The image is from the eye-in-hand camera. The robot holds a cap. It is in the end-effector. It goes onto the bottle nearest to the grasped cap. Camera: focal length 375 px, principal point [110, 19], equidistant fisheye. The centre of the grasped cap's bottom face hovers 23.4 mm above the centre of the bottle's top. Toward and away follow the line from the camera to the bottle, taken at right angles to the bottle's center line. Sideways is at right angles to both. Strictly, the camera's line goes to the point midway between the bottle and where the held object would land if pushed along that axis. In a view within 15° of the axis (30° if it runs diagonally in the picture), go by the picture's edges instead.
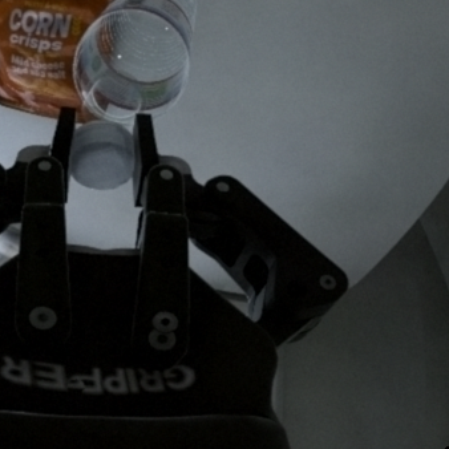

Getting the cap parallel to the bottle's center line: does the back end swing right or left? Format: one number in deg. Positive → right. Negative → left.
-15
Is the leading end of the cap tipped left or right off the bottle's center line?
Left
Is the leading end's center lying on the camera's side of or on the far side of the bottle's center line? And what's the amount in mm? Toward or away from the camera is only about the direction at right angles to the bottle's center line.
10 mm to the far side
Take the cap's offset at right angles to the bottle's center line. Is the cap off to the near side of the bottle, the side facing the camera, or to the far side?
far
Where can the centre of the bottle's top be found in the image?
[115, 99]
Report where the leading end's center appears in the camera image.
[101, 146]
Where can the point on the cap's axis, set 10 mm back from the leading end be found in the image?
[102, 161]
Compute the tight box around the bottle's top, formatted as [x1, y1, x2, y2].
[85, 71, 146, 125]
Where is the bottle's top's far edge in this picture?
[105, 122]
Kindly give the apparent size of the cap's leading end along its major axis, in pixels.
65
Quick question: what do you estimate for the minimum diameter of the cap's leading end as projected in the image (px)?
50
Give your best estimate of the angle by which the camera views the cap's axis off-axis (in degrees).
38
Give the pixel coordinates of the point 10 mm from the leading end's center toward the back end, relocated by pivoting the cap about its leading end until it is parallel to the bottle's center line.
[95, 160]
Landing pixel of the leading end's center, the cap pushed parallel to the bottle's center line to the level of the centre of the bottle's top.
[114, 118]
